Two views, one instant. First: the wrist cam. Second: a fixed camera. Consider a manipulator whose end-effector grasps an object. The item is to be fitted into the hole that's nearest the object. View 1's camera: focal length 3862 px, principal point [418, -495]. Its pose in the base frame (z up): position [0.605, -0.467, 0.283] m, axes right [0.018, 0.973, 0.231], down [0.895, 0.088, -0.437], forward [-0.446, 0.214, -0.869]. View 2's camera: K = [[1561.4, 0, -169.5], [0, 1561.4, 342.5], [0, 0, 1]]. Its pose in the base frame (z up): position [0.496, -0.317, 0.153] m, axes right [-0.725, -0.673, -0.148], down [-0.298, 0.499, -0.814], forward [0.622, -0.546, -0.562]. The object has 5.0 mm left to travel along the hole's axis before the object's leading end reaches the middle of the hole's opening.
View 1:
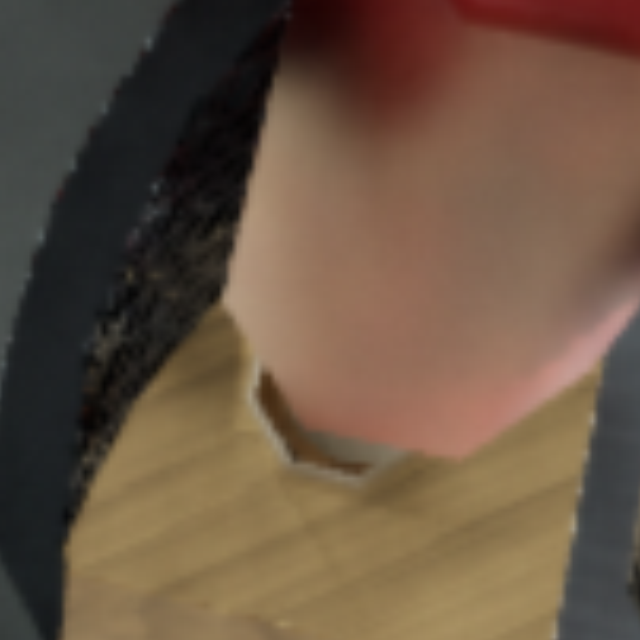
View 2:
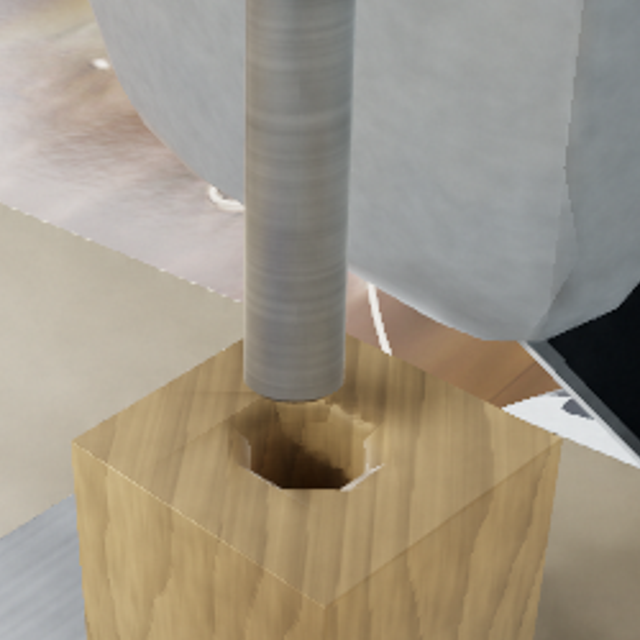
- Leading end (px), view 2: [293, 384]
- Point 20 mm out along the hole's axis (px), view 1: [428, 289]
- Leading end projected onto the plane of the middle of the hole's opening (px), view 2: [292, 428]
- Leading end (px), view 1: [358, 389]
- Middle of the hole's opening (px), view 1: [349, 377]
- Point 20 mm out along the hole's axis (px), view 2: [313, 248]
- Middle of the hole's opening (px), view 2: [308, 438]

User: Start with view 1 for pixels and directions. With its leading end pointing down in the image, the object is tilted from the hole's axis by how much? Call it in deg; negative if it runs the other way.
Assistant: -5

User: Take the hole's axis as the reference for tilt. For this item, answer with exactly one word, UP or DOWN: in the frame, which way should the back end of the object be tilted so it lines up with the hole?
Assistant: UP
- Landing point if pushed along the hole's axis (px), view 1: [340, 409]
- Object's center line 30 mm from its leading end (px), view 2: [299, 51]

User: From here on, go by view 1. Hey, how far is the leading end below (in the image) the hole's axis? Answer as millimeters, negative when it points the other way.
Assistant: 1.9

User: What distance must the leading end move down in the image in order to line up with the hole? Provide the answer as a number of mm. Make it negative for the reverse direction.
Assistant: -1.9
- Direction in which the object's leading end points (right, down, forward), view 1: [-0.08, 0.37, 0.93]

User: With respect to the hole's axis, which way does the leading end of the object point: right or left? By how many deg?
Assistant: Right, 9°

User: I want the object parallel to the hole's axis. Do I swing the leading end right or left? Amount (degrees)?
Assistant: Left, 9°

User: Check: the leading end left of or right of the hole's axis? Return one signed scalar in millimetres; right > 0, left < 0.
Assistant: -0.5

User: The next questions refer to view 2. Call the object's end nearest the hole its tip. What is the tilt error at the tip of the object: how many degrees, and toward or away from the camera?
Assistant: 10° toward the camera
